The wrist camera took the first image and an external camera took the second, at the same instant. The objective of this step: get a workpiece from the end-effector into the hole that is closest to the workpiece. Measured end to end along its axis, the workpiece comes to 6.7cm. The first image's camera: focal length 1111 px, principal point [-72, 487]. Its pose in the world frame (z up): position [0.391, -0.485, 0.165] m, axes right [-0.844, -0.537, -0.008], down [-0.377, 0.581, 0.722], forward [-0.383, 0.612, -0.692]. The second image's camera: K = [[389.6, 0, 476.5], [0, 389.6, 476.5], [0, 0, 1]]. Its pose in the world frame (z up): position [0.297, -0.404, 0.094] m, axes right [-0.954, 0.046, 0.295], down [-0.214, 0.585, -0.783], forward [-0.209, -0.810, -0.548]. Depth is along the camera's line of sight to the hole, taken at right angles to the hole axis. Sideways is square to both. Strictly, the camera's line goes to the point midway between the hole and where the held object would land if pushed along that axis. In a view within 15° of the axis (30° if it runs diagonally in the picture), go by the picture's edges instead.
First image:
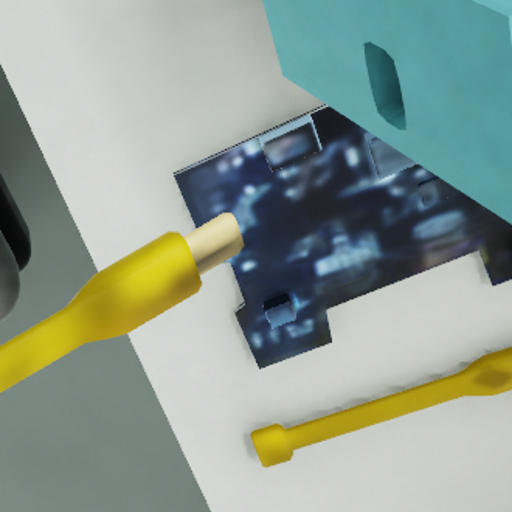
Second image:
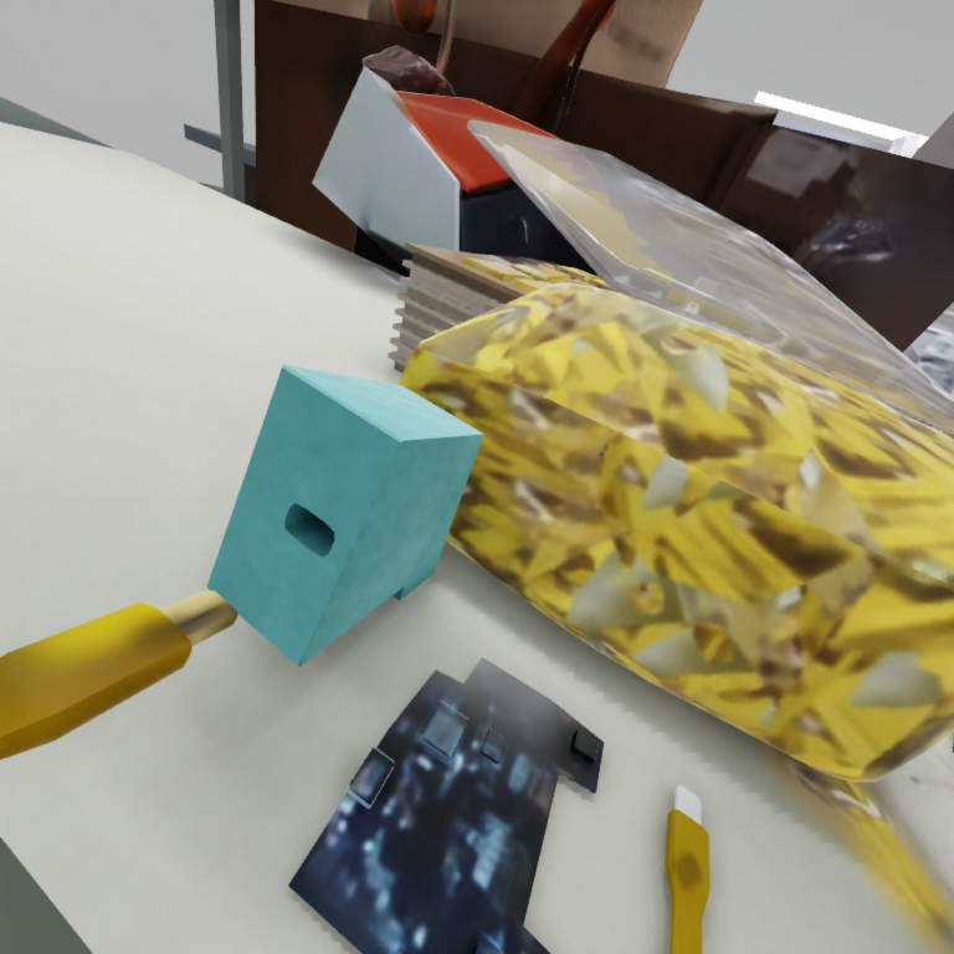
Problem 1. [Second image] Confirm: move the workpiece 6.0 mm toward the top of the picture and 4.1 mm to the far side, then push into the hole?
Yes. It's already straight, so go ahead.
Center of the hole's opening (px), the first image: [385, 86]
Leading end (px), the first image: [237, 229]
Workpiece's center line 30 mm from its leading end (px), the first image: [35, 348]
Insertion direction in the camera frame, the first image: [0.85, -0.52, -0.10]
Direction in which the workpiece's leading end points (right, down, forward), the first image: [0.86, -0.50, -0.11]
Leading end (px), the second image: [224, 604]
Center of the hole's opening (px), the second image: [309, 530]
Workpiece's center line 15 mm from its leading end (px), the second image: [80, 673]
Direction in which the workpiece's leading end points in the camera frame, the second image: [0.35, -0.15, 0.93]
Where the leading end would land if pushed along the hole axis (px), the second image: [336, 552]
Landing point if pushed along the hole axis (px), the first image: [392, 133]
